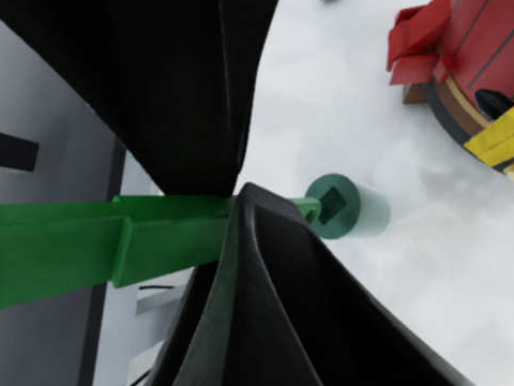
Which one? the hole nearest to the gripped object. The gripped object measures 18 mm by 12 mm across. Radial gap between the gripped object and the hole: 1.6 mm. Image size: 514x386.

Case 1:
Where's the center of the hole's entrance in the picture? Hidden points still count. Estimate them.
x=328, y=205
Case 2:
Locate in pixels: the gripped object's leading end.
x=314, y=213
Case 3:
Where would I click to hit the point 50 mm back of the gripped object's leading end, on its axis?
x=251, y=222
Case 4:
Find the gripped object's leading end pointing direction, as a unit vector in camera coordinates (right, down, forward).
[0.63, 0.01, 0.78]
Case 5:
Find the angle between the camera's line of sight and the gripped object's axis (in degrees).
28°
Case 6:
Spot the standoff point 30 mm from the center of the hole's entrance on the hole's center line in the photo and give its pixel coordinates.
x=296, y=199
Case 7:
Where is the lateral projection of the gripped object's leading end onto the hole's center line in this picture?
x=314, y=202
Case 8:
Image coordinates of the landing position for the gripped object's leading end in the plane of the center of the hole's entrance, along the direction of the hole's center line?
x=328, y=215
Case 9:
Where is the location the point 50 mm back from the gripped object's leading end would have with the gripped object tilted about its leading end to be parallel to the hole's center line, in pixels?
x=241, y=202
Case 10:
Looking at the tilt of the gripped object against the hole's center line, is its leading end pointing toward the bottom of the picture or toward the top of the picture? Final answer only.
up
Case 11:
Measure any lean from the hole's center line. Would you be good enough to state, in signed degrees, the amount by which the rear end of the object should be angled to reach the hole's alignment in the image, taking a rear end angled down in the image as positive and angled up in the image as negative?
-8°
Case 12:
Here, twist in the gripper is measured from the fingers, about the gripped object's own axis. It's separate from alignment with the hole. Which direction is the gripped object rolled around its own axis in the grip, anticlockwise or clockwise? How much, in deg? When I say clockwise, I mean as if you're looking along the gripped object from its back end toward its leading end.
anticlockwise, 15°
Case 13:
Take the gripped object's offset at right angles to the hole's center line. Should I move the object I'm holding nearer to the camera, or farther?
I should move it farther.
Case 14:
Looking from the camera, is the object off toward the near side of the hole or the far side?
Near side
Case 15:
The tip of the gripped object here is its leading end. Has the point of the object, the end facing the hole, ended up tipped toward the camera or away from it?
Away from it
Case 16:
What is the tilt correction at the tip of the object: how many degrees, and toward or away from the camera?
9° toward the camera
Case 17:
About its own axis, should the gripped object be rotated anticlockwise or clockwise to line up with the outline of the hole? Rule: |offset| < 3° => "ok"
clockwise
